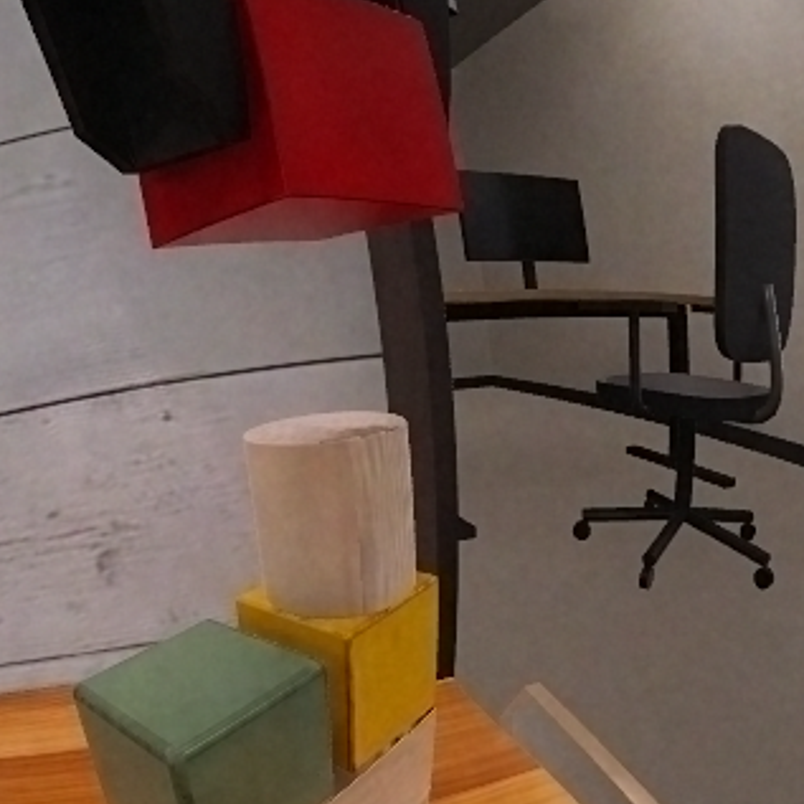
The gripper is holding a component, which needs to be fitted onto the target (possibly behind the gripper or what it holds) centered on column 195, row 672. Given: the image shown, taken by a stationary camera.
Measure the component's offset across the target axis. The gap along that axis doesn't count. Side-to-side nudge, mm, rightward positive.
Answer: -24.3 mm
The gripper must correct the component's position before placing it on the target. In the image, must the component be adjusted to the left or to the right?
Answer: To the left
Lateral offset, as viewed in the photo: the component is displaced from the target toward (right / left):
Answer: Right
